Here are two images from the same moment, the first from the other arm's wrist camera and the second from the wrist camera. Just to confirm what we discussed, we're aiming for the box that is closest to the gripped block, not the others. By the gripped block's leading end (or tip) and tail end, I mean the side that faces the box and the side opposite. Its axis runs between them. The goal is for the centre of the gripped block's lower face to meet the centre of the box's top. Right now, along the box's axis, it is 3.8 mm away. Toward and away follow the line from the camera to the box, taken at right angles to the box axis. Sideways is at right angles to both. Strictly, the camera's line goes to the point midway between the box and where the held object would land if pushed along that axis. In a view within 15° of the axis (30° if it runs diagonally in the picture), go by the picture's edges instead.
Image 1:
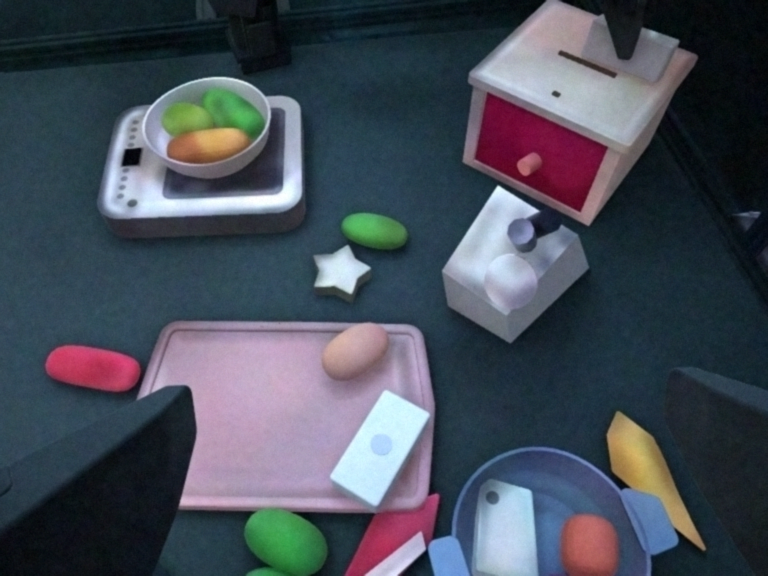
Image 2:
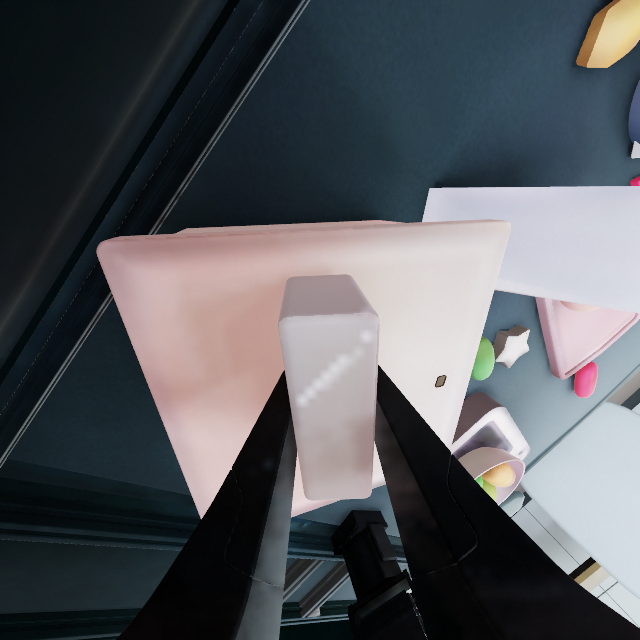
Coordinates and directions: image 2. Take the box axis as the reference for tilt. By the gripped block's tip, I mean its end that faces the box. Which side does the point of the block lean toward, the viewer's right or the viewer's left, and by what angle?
The viewer's right, 14°
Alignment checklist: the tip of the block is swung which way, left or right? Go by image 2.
right
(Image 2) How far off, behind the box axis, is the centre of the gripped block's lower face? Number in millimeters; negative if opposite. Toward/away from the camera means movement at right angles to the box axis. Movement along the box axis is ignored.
-31
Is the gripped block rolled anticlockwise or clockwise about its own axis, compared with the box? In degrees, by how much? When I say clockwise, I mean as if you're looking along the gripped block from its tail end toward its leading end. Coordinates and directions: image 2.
Anticlockwise, 2 deg
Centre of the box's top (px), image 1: x=585, y=64
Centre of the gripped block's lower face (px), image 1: x=621, y=65
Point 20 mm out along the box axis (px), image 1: x=591, y=45
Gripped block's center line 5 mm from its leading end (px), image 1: x=623, y=60
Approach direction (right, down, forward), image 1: [0.00, 0.55, 0.84]
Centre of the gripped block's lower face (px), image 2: x=325, y=361
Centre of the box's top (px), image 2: x=348, y=401
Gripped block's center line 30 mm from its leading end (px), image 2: x=330, y=422
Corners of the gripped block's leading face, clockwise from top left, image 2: x=284, y=276, x=355, y=271, x=354, y=422, x=303, y=426
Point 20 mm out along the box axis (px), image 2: x=367, y=435
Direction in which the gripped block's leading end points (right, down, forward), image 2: [-0.04, -0.44, 0.90]
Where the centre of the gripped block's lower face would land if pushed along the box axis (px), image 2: x=322, y=356
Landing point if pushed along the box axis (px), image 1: x=619, y=69
